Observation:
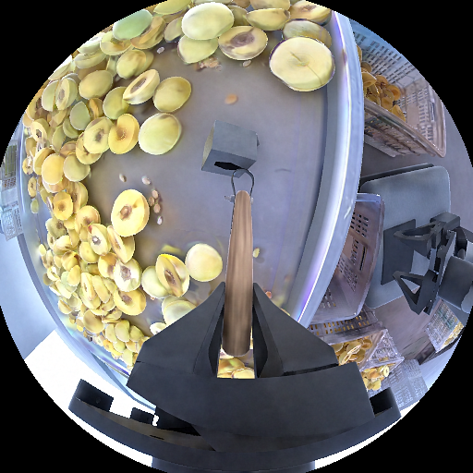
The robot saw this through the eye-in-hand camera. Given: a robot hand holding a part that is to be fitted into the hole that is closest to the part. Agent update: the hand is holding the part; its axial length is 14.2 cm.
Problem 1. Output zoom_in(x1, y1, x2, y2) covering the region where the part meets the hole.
zoom_in(190, 150, 300, 260)
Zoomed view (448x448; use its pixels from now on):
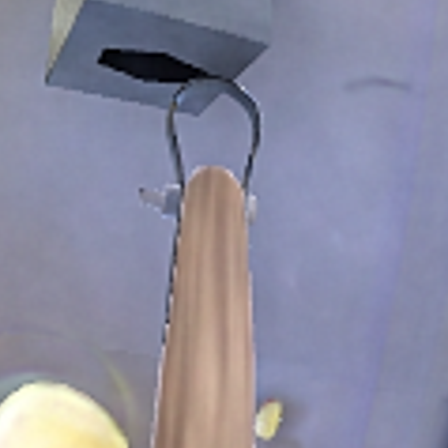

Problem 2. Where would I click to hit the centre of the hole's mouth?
(153, 67)

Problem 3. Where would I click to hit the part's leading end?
(215, 81)

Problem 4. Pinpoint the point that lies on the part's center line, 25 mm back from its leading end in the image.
(212, 183)

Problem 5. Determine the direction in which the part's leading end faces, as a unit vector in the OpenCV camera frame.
[0.04, -0.96, 0.27]

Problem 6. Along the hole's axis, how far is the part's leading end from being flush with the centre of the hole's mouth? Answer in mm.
3.2 mm

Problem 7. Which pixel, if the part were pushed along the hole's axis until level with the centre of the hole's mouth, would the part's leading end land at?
(215, 68)

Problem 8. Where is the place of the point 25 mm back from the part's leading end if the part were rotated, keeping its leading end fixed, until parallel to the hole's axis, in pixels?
(213, 190)

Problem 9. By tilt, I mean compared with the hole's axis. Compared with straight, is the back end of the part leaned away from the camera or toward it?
Toward the camera

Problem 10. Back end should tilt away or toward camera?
away

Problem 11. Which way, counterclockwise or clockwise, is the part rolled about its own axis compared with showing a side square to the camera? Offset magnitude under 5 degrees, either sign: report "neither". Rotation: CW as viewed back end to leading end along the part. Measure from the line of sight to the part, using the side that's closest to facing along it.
Clockwise

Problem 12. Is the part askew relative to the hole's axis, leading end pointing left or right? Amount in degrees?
1 degree right
